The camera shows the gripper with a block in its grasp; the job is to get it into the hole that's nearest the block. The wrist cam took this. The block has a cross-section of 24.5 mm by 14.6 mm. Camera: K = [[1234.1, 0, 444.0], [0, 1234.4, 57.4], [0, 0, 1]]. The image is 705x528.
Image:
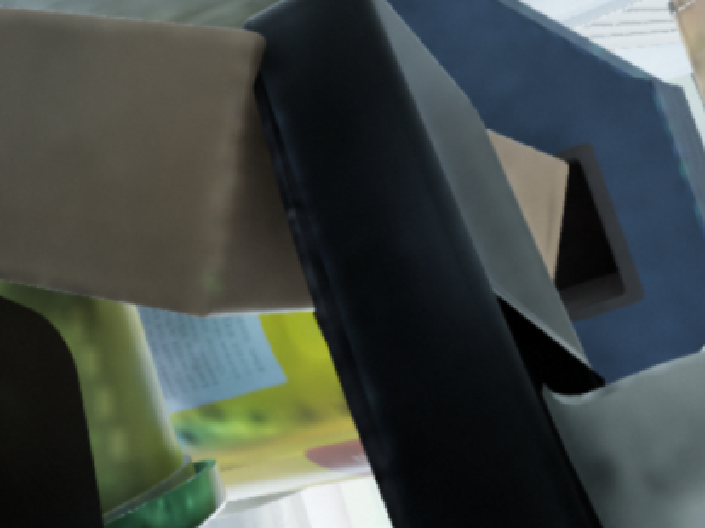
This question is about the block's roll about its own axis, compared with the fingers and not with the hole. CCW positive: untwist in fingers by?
+35°
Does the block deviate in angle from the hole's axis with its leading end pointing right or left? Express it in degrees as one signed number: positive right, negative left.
+3
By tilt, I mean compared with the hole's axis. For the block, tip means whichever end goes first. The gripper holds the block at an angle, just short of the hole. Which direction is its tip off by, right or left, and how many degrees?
Right, 3 degrees
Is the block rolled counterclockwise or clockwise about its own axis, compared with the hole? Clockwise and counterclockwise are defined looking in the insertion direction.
Clockwise
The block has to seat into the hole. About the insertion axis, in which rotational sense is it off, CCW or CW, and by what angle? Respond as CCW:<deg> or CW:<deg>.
CW:26
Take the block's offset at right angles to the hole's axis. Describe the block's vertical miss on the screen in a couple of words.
Too far up
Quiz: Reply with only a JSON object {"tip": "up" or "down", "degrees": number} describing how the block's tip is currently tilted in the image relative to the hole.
{"tip": "down", "degrees": 8}
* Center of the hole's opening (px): (499, 259)
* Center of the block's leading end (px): (453, 214)
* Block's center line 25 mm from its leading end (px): (371, 200)
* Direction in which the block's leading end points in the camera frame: [0.31, 0.17, 0.94]
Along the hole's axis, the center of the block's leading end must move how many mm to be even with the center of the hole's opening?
Unclear when looking along the axis: roughly 7 to 24 mm. A look from the side would help.
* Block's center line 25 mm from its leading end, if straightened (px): (382, 237)
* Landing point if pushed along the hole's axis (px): (497, 200)
